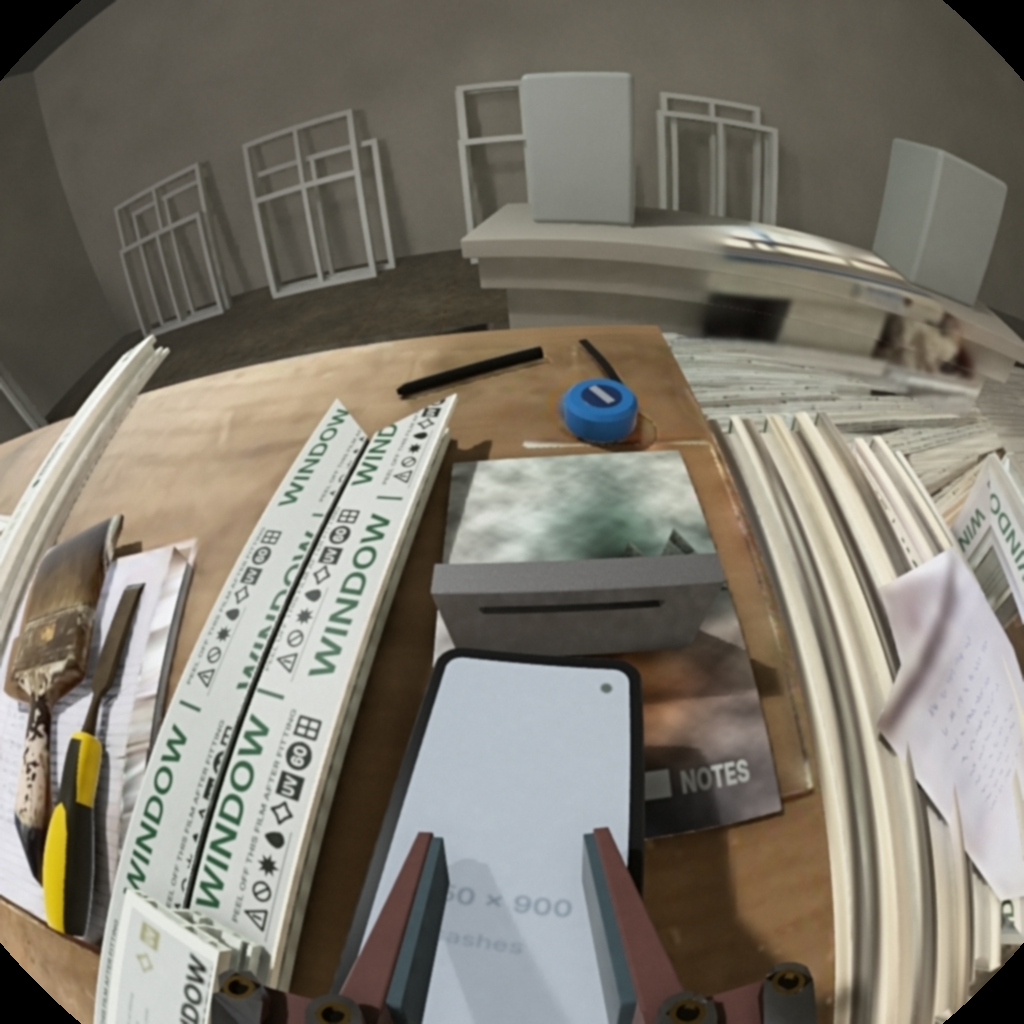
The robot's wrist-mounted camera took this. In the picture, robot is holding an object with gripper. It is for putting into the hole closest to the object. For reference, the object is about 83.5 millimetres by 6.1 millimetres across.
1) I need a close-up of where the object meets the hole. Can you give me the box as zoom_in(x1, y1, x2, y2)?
zoom_in(270, 434, 860, 1024)
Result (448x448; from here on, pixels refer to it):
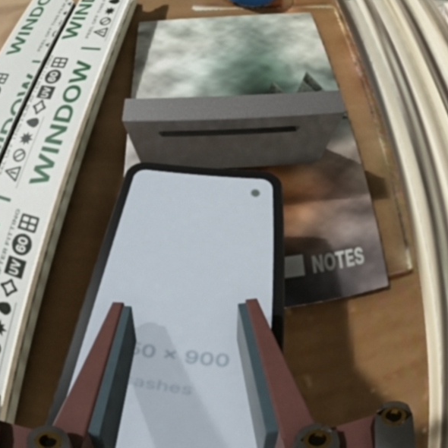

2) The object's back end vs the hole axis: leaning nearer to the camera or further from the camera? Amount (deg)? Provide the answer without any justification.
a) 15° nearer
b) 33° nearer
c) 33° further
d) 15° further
a

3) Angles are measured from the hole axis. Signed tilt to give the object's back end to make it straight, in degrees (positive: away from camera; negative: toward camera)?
+15°

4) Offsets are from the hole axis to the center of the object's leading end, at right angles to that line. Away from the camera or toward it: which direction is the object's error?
Toward the camera.

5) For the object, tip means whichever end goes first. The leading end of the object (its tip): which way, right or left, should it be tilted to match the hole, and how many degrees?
Left, 6°

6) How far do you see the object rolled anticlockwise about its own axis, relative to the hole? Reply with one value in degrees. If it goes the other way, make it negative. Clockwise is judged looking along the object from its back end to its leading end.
-1
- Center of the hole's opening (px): (230, 132)
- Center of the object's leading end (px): (204, 169)
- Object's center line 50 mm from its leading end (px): (192, 252)
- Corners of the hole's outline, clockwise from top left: (157, 131), (300, 125), (298, 131), (159, 136)
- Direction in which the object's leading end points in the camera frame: [0.15, -0.55, 0.82]
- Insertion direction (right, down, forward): [0.02, -0.75, 0.66]
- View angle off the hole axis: 61°
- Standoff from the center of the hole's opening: 25.2 mm
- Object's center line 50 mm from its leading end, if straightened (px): (205, 260)
